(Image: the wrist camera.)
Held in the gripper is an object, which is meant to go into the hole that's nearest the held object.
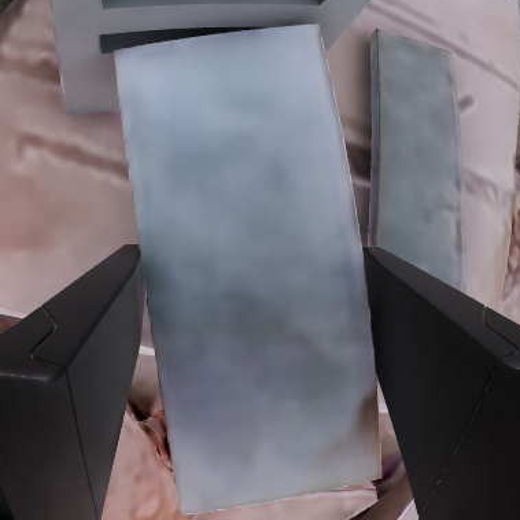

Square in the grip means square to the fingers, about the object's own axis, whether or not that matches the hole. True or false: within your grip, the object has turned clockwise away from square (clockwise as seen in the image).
False

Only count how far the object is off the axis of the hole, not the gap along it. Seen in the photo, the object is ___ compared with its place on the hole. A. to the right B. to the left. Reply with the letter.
A

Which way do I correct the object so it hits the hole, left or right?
left

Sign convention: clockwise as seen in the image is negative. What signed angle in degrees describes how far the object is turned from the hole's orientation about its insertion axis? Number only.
15

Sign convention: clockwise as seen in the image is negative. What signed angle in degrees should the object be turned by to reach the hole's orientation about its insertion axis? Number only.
-15

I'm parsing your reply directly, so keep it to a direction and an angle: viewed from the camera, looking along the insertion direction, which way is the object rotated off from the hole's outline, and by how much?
counterclockwise 15°
